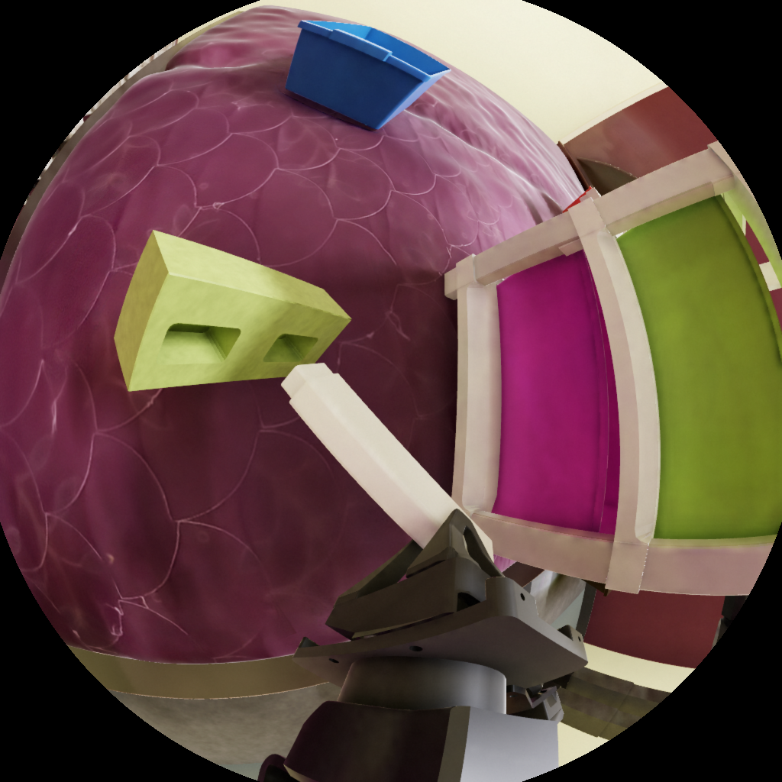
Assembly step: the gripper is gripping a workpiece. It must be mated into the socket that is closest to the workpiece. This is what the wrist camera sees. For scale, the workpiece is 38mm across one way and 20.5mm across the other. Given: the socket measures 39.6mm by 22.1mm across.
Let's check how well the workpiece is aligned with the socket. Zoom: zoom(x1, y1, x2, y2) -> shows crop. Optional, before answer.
zoom(180, 290, 480, 590)
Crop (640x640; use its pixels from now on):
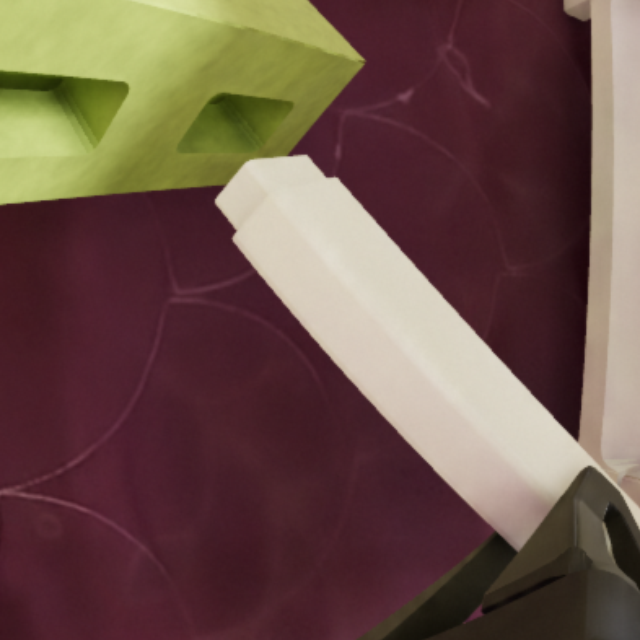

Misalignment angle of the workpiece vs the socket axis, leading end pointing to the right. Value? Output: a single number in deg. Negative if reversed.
-1

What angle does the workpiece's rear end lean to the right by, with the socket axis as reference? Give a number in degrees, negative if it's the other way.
1
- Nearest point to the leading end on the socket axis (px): [273, 170]
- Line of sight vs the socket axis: 62°

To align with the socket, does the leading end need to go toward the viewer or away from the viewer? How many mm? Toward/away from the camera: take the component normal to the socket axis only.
0 mm
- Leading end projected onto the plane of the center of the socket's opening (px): [228, 132]
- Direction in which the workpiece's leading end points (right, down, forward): [-0.67, -0.74, 0.07]
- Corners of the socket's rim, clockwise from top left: [214, 91], [298, 102], [257, 152], [171, 153]

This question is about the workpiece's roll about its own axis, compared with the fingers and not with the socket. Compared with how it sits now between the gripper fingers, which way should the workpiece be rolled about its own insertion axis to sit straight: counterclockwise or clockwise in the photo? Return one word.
counterclockwise

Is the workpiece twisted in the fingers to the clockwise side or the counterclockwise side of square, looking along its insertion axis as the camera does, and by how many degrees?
the clockwise side, 3 degrees

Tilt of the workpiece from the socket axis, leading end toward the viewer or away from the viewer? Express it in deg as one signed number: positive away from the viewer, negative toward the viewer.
-5

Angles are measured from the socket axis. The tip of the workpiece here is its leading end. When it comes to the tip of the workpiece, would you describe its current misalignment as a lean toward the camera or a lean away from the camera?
Toward

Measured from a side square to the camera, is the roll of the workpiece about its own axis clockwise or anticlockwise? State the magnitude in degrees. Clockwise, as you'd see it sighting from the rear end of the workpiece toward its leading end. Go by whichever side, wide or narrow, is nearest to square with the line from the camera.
Anticlockwise, 27°

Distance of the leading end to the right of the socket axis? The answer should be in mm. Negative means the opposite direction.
-3

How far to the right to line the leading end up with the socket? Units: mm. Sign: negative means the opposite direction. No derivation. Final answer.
3
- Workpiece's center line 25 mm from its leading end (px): [320, 245]
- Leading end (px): [263, 177]
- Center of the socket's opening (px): [238, 125]
